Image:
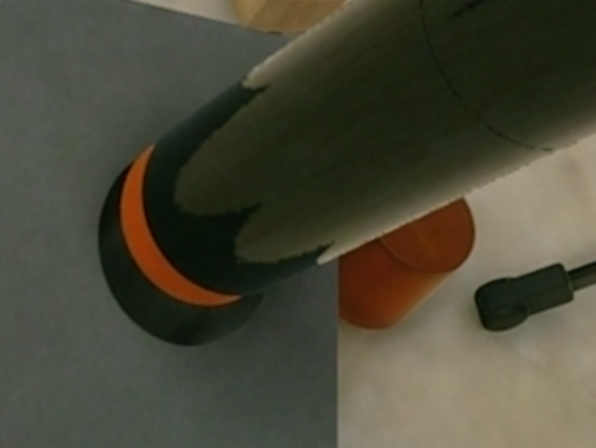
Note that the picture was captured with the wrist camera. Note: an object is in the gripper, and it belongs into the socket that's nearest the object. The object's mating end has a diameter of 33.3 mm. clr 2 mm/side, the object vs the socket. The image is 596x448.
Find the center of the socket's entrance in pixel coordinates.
(188, 243)
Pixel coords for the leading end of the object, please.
(198, 219)
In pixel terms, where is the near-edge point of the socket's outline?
(103, 275)
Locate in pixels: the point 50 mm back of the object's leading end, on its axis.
(356, 126)
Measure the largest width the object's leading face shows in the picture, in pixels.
175 px
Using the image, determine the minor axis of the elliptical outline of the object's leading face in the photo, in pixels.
149 px
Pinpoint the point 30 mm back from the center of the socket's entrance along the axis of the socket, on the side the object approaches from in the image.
(282, 210)
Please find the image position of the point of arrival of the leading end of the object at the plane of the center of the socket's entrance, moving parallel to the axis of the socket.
(162, 233)
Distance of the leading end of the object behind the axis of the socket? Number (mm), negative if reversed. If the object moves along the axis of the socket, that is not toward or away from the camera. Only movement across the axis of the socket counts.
-4.6
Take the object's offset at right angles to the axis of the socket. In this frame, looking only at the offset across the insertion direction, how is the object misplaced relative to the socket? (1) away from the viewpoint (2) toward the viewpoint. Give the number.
2
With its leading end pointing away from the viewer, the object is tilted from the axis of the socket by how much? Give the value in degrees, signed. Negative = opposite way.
1
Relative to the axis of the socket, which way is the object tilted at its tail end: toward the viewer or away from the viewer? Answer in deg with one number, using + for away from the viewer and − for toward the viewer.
-1
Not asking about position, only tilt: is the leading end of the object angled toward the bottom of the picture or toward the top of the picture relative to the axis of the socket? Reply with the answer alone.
down
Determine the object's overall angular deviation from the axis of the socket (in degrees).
6°
